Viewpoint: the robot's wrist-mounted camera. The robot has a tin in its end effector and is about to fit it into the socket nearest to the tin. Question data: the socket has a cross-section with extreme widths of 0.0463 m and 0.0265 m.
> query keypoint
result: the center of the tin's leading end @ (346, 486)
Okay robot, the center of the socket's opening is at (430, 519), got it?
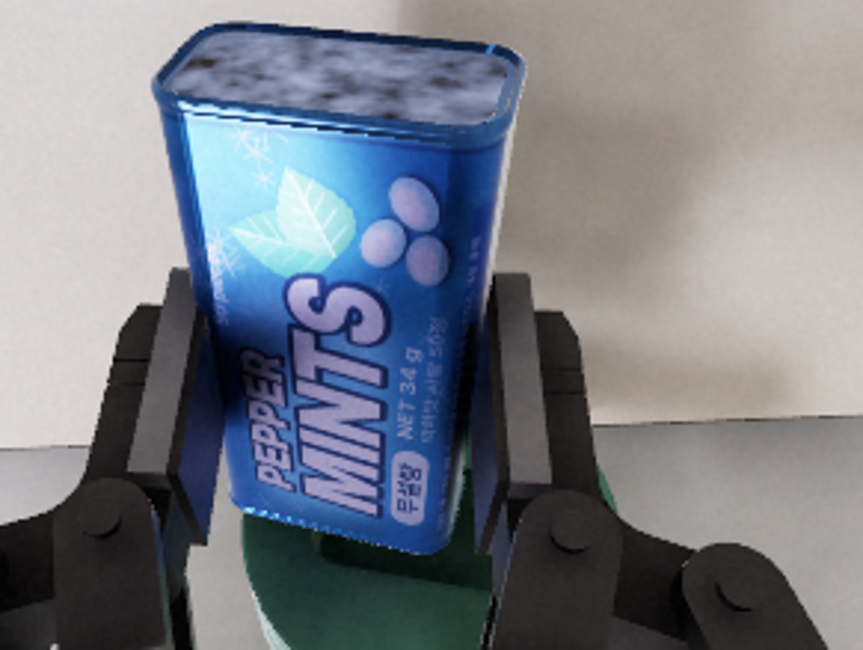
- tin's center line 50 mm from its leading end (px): (347, 265)
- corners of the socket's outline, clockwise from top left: (330, 446), (550, 481), (541, 601), (304, 558)
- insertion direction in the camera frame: [0.02, 0.51, 0.86]
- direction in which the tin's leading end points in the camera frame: [0.01, 0.65, 0.76]
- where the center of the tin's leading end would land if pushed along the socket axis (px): (346, 518)
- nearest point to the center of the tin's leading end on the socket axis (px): (436, 487)
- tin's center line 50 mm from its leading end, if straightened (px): (344, 307)
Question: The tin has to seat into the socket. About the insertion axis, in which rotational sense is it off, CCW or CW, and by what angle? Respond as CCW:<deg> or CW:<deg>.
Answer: CW:5
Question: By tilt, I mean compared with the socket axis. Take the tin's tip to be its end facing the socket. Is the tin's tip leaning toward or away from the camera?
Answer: It's leaning toward the camera.
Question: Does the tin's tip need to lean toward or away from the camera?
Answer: It needs to lean away from the camera.
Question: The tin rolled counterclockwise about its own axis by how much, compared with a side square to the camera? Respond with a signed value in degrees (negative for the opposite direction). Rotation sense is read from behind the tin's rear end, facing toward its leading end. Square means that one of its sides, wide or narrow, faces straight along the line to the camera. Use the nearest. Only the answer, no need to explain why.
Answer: -16
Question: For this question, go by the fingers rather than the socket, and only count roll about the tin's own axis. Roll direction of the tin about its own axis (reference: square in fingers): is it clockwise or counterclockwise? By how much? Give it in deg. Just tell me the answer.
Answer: clockwise, 13°
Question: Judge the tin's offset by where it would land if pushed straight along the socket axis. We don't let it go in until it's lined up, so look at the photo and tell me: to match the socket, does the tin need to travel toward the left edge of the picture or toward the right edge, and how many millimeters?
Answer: Toward the right edge, 17 mm
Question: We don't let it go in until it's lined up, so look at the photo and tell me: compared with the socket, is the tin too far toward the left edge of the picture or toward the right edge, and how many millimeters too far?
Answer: Toward the left edge, 17 mm
